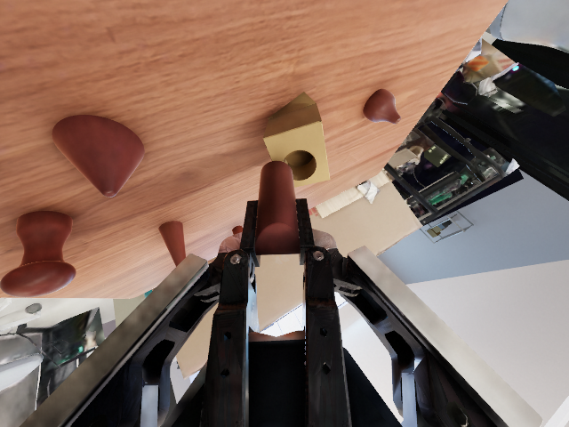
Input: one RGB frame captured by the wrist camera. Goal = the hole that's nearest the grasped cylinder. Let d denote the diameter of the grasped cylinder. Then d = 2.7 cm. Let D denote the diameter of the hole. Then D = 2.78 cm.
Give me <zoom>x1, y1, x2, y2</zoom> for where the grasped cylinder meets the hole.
<zoom>230, 90, 420, 280</zoom>
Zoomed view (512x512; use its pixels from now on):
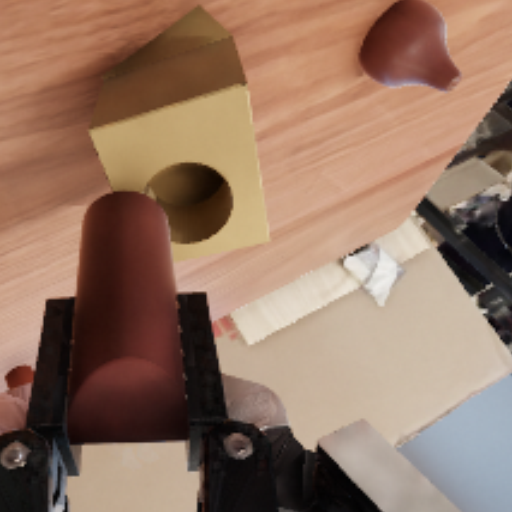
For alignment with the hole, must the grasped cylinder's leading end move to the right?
Yes
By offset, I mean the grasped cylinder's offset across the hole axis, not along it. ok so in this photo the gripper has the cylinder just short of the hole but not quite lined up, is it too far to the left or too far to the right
too far to the left
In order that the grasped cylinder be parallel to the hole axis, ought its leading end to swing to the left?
No
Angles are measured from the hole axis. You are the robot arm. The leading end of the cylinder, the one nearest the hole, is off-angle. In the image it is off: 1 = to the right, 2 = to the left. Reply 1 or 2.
2
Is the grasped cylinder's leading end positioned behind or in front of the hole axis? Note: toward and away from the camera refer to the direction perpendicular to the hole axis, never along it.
Behind
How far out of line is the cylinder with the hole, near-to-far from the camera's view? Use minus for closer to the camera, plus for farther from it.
+7.9 mm
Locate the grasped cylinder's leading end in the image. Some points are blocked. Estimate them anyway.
(125, 228)
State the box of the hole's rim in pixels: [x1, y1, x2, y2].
[140, 162, 232, 244]
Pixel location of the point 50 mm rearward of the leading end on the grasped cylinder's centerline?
(127, 349)
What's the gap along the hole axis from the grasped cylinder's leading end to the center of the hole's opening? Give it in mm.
2.1 mm
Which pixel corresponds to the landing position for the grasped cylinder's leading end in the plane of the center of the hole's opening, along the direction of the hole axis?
(126, 225)
